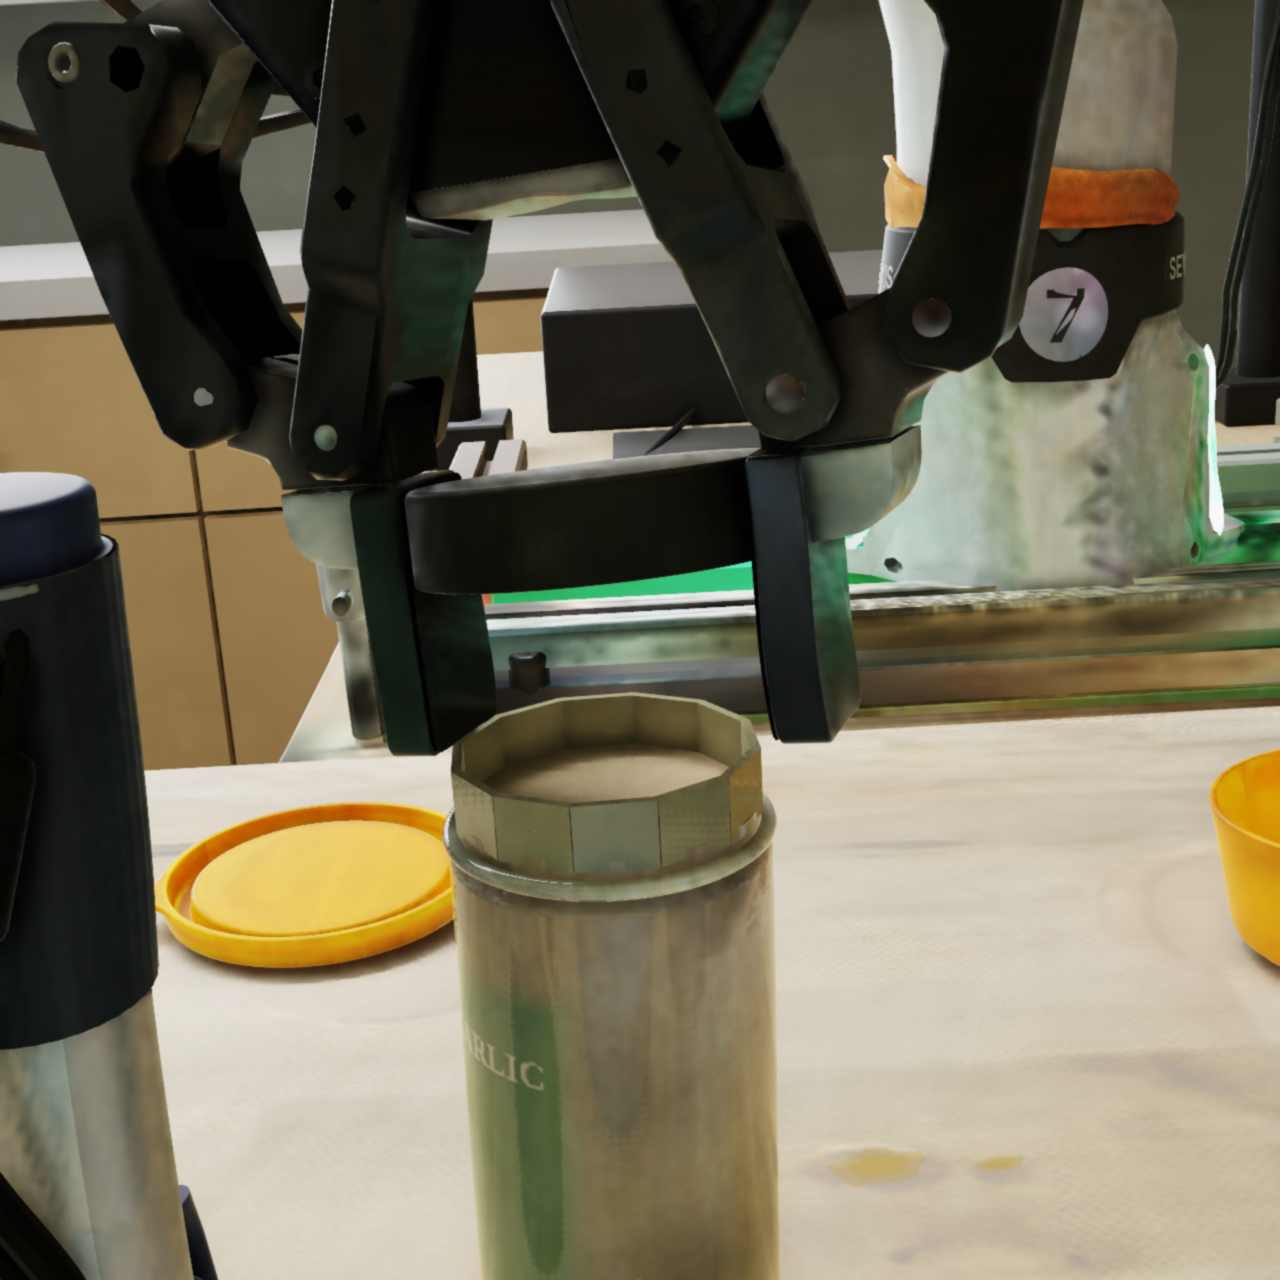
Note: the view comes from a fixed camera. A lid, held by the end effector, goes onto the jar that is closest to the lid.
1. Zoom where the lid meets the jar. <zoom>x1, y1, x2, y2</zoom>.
<zoom>360, 380, 930, 950</zoom>
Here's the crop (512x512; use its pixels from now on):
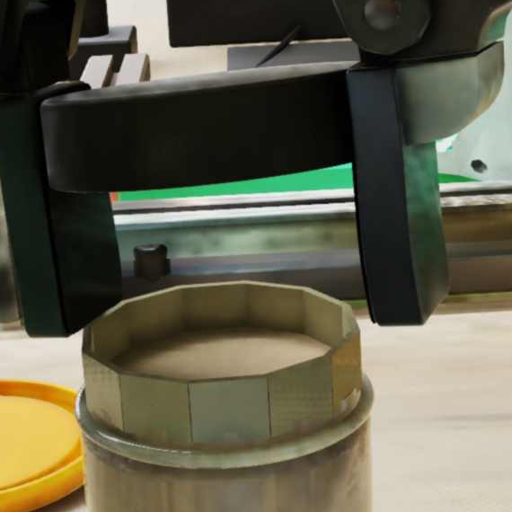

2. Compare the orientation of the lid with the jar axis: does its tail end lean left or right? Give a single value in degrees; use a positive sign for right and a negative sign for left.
-3.7

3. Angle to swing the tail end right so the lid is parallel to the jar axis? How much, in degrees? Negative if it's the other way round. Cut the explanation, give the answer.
3.7

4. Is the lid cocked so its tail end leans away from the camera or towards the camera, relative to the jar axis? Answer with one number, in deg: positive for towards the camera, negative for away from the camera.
-9.6

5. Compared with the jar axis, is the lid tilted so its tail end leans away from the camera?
yes

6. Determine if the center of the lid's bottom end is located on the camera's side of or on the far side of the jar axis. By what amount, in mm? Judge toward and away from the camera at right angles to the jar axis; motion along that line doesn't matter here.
camera's side, 4.9 mm

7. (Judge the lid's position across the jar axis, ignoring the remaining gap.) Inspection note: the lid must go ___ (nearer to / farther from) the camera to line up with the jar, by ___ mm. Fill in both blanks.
Farther from, 4.9 mm
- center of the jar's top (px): (219, 327)
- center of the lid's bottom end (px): (218, 168)
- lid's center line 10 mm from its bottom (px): (209, 101)
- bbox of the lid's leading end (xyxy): [50, 143, 386, 196]
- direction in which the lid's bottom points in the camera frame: [0.12, 0.98, 0.14]
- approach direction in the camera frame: [0.05, 0.95, 0.30]
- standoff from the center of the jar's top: 27.2 mm
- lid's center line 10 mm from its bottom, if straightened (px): (214, 102)
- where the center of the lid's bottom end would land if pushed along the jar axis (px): (228, 338)
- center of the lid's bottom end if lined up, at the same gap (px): (208, 160)
